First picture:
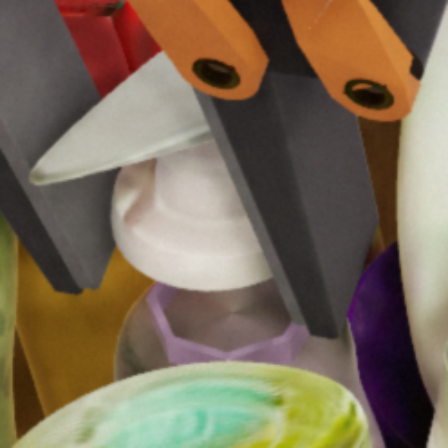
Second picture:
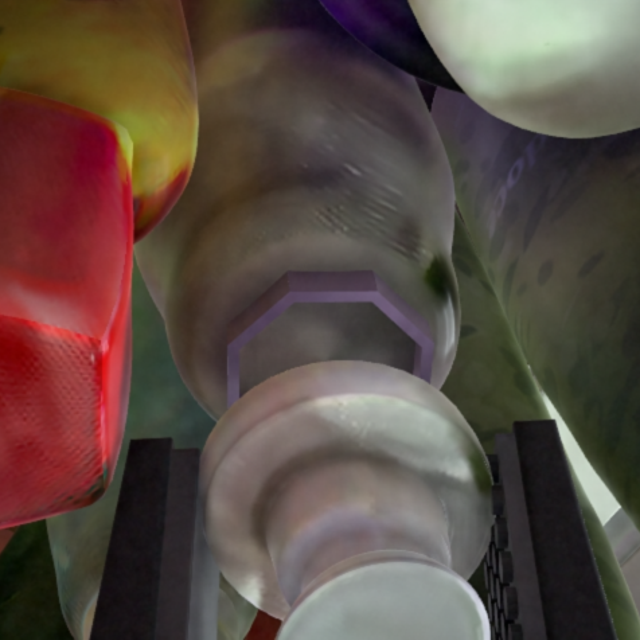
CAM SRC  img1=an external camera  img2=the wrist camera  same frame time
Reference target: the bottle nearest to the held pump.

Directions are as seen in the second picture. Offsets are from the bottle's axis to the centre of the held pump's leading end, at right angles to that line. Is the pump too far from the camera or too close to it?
Too far from the camera, by 1.6 mm.
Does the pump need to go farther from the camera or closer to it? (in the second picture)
Closer to the camera, by 1.6 mm.
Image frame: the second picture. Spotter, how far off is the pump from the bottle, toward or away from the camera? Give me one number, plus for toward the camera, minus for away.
-1.6 mm
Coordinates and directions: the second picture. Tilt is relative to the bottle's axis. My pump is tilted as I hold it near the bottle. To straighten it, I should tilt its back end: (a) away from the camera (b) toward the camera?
a
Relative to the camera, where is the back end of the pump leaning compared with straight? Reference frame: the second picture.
Toward the camera
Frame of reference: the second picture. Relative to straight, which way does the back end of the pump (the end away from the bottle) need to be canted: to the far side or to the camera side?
Far side
